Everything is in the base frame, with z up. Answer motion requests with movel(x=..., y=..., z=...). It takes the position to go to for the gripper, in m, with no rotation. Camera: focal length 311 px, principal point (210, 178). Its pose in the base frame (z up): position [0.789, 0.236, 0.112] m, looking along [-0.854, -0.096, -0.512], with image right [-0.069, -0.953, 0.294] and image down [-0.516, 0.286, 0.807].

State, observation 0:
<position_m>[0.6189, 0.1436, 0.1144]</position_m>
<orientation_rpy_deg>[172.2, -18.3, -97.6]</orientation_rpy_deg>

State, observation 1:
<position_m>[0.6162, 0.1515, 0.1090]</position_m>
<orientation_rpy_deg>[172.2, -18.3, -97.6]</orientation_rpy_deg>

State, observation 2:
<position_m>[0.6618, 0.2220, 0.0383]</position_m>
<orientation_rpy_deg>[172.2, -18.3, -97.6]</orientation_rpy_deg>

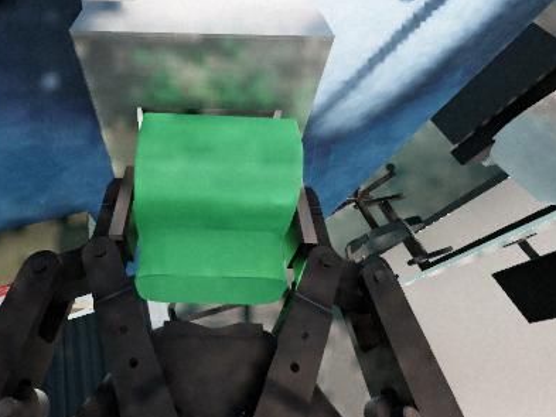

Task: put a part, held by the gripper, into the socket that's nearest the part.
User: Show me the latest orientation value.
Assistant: [172.2, -18.3, -97.6]

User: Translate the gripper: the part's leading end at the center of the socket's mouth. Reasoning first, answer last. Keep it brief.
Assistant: Now at [0.6618, 0.2220, 0.0383]
Move by [-0.0057, 0.0016, -0.0092]
x: 0.6618 - 0.0057 = 0.6561
y: 0.2220 + 0.0016 = 0.2236
z: 0.0383 - 0.0092 = 0.0291
Answer: movel(x=0.6561, y=0.2236, z=0.0291)
